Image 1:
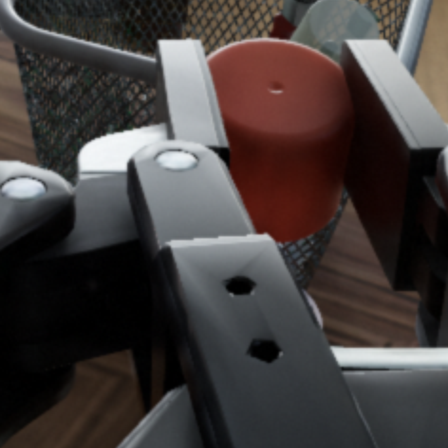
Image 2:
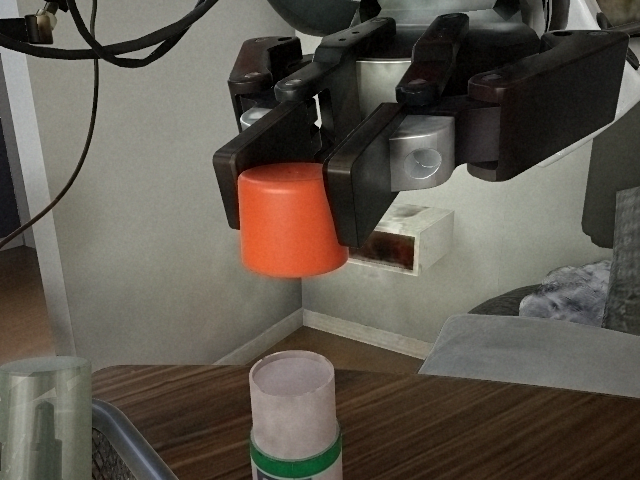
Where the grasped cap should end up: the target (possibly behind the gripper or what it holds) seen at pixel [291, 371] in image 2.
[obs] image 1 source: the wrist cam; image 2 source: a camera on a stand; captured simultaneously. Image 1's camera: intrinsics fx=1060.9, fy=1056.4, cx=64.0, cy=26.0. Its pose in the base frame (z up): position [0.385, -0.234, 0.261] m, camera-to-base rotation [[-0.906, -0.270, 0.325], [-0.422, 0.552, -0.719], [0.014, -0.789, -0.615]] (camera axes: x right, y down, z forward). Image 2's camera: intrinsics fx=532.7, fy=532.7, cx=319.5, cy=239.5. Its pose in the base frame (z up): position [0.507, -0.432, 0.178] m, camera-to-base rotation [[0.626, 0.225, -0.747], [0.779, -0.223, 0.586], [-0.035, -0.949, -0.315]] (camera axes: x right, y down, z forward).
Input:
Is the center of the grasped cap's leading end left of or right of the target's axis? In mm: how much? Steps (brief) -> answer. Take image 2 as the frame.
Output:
Lower end at x=295, y=257, target at x=291, y=371
Gap along the axis ≈ 34.3 mm
Pushed straight on, it lands at x=301, y=378
Its miss has a component of 9.7 px right
Scale that way ≈ 3.7 px/mm
Offset = 9.7 / 3.7 = 2.6 mm
So: 2.6 mm right

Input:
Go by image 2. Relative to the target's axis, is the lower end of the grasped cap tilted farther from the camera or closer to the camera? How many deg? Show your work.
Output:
Lower end at x=295, y=257
20 mm back along its center line: x=292, y=178
If it were straight, that would be at x=291, y=178
The difference has a component of 0.0 px closer to the camera
At about 0.86 px/mm, that's 0.0 / 0.86 = 0.0 mm
Its upper end leans asin(0.0 / 20) = 0° that way
So: 0°

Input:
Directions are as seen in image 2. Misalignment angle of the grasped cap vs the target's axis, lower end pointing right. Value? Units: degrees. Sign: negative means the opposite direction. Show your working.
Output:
Lower end at x=295, y=257
20 mm back along its center line: x=292, y=178
If it were straight, that would be at x=291, y=178
The difference has a component of 1.6 px right
At about 4.25 px/mm, that's 1.6 / 4.25 = 0.4 mm
Its upper end leans asin(0.4 / 20) = 1° that way, so its lower end points left
So: -1

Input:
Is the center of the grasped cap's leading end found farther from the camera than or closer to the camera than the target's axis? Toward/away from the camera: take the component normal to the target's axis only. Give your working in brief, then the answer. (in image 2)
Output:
Image 2: lower end at x=295, y=257, target at x=291, y=371
Image 1: lower end at x=260, y=183, target at x=259, y=318
Let g be the gap along the axis, d the offset away from image 2's camera, and s the offset to the right in image 2
s ≈ 2.6 mm
In image 2 it looks 27.3 mm out along the axis: 0.85 g + 0.53 d - 0.01 s = 27.3
In image 1 it looks 21.4 mm out along the axis: 0.62 g - 0.53 d - 0.58 s = 21.4
Solving: g = 34.2 mm, d = -3.2 mm
So: closer
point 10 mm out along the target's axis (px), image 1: x=266, y=284
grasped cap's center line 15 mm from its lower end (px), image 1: x=270, y=117
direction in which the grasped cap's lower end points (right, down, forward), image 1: [0.00, 0.78, 0.62]
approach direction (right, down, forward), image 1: [-0.01, 0.79, 0.61]
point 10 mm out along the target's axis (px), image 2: x=289, y=339
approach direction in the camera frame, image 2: [0.03, 0.95, 0.31]
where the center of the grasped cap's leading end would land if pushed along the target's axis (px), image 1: x=236, y=311

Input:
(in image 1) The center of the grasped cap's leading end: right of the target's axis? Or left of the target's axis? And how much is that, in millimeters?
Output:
4.3 mm left
